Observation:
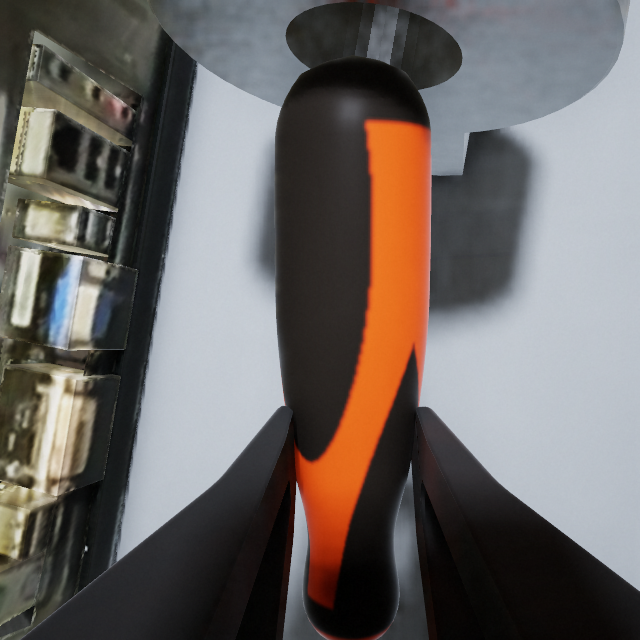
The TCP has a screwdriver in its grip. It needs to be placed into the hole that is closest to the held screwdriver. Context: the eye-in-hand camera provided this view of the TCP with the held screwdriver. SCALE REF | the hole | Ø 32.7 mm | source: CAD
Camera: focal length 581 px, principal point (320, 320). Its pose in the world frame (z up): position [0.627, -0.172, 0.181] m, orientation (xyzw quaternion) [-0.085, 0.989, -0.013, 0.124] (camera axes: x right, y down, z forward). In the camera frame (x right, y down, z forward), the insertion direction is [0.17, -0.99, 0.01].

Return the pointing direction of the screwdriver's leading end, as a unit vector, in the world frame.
[0.13, -0.97, 0.21]
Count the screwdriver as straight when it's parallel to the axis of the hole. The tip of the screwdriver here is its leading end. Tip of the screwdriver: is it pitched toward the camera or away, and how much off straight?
Toward, 10°
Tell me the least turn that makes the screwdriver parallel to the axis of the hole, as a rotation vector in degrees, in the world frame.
[12, 0, -7]
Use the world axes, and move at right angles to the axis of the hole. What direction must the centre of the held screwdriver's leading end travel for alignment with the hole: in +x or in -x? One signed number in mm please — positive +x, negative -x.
-3
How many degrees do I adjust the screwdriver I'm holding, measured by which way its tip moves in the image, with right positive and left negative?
10°
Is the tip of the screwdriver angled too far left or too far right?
Too far left
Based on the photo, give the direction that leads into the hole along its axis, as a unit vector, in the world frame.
[0.00, -1.00, 0.00]
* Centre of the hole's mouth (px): (372, 53)
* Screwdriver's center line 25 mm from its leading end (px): (352, 193)
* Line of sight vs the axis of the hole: 65 degrees
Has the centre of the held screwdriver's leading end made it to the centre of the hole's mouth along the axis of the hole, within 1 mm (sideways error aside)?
Yes
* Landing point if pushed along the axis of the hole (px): (353, 50)
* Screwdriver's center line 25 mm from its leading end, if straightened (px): (329, 187)
